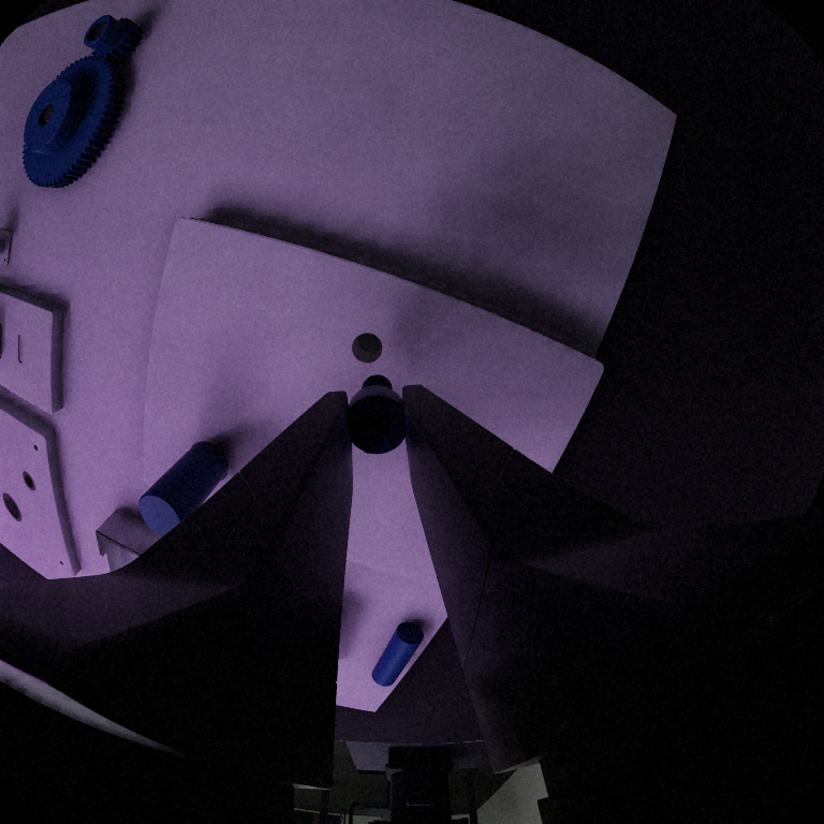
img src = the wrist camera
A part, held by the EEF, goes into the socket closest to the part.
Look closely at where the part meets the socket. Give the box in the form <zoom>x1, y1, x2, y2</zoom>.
<zoom>320, 310, 460, 450</zoom>
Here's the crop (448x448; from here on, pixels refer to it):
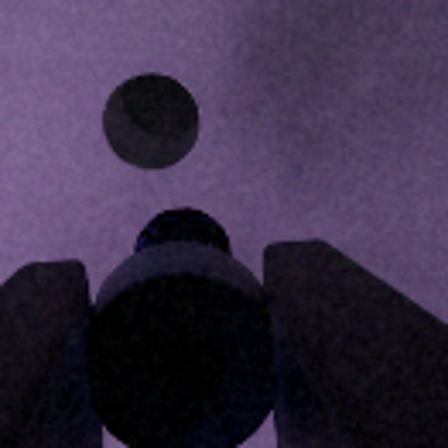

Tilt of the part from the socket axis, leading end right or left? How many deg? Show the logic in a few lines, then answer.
Leading end at (183, 253)
20 mm back along its center line: (179, 326)
If it were straight, that would be at (163, 339)
The difference has a component of 16.3 px right
At about 14.26 px/mm, that's 16.3 / 14.26 = 1.1 mm
Its rear end leans asin(1.1 / 20) = 3° that way, so its leading end points left
Answer: left, 3 degrees

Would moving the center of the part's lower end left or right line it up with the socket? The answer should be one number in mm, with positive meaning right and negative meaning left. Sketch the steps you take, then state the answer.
Leading end at (183, 253), socket at (151, 121)
Gap along the axis ≈ 12.9 mm
Pushed straight in, it lands at (192, 213)
Its miss has a component of 38.6 px right
Scale that way ≈ 10.53 px/mm
Offset = 38.6 / 10.53 = 3.7 mm
Answer: -3.7

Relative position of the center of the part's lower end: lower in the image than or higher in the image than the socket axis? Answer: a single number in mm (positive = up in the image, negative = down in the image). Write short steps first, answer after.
Leading end at (183, 253), socket at (151, 121)
Gap along the axis ≈ 12.9 mm
Pushed straight in, it lands at (192, 213)
Its miss has a component of 92.0 px down in the image
Scale that way ≈ 10.35 px/mm
Offset = 92.0 / 10.35 = 8.9 mm
Answer: -8.9

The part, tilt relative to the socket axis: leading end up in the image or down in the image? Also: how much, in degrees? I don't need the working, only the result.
down, 3 degrees

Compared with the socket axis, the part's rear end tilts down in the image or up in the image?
up

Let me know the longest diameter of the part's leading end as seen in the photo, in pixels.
98 px

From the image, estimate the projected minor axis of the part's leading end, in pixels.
94 px

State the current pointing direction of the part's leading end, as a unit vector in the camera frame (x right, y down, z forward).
[-0.07, -0.31, 0.95]
